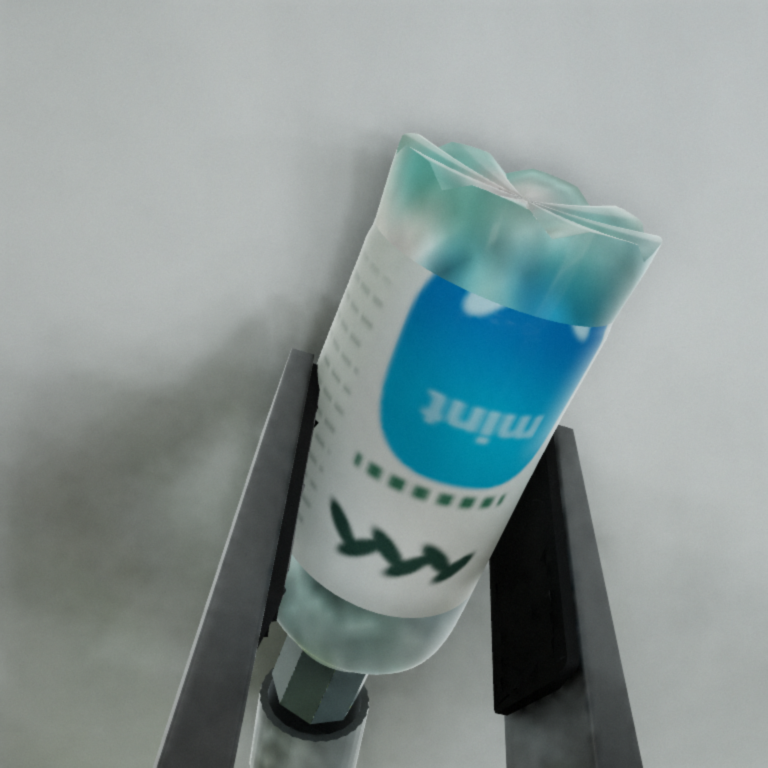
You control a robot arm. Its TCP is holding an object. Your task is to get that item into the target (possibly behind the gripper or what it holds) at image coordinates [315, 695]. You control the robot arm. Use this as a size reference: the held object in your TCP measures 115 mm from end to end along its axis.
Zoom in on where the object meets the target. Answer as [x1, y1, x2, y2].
[100, 318, 550, 768]
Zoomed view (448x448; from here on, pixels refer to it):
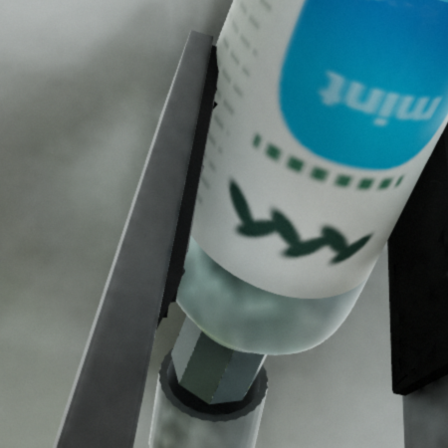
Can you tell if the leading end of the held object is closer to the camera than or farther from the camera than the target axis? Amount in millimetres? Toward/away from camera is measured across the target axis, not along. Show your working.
Leading end at (214, 365), target at (214, 375)
Gap along the axis ≈ 5.0 mm
Pushed straight in, it lands at (211, 382)
Its miss has a component of 6.6 px closer to the camera
Scale that way ≈ 3.49 px/mm
Offset = 6.6 / 3.49 = 1.9 mm
Answer: Closer, 1.9 mm
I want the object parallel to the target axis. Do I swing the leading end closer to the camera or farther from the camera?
Closer
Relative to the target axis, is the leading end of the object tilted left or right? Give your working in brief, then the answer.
Leading end at (214, 365)
50 mm back along its center line: (288, 193)
If it were straight, that would be at (249, 170)
The difference has a component of 41.8 px right
At about 5.19 px/mm, that's 41.8 / 5.19 = 8.1 mm
Its tail end leans asin(8.1 / 50) = 9° that way, so its leading end points left
Answer: Left
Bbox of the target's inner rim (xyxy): [167, 341, 260, 415]
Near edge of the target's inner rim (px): (207, 414)
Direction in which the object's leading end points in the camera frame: [-0.33, 0.84, 0.44]
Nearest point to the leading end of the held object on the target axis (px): (217, 359)
